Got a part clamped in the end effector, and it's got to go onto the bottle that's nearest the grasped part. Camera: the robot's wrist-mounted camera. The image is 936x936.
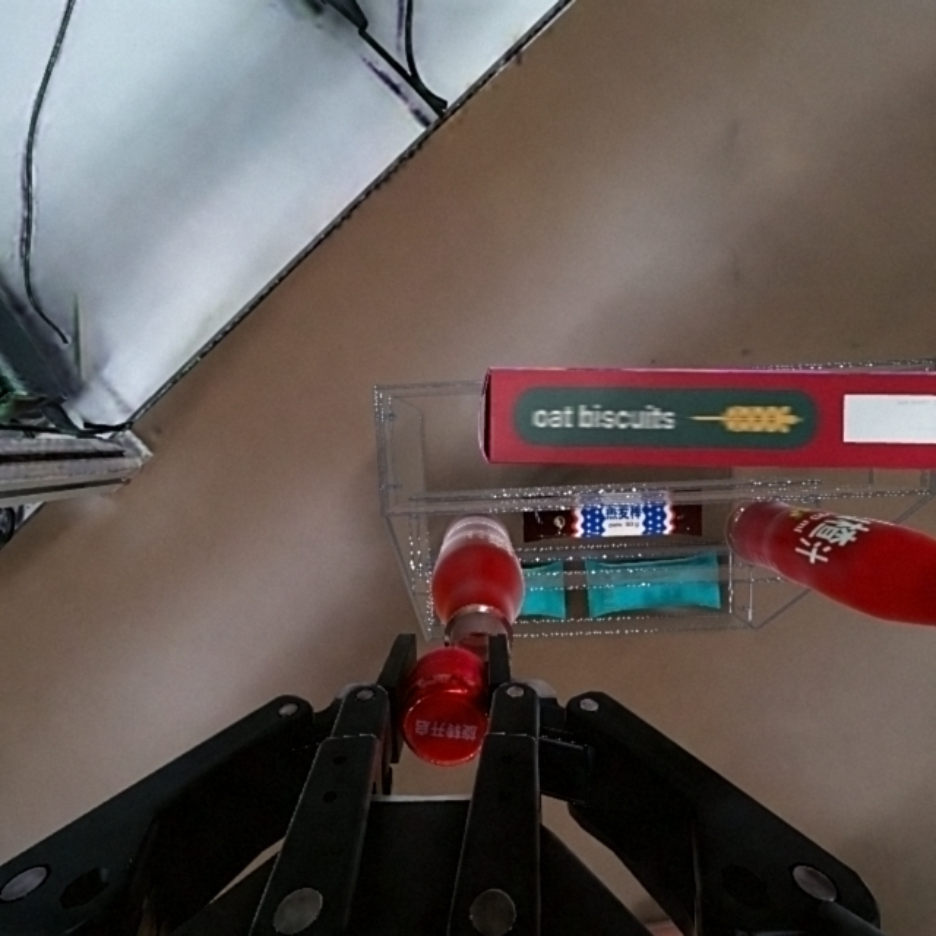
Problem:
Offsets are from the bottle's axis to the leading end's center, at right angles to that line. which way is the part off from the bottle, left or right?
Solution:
left

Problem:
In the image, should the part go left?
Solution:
No

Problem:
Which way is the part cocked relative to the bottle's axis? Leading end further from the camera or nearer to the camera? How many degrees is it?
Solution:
nearer, 6 deg

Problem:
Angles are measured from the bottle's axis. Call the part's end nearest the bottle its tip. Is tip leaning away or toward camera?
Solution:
toward

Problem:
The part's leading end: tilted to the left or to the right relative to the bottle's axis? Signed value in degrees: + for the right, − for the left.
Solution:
-1

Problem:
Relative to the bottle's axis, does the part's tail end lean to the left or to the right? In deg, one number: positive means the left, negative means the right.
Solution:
-1

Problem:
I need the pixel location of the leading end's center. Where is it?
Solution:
(449, 684)

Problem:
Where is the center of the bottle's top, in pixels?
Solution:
(479, 661)

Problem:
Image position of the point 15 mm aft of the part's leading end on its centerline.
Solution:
(447, 718)

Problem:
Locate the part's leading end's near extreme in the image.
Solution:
(451, 646)

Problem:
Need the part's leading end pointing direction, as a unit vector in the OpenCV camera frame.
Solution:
[0.01, -0.17, 0.99]

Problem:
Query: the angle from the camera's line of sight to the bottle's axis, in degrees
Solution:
29 deg

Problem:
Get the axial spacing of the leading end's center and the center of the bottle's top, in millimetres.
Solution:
14.6 mm

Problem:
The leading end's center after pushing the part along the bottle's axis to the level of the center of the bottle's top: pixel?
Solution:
(452, 660)
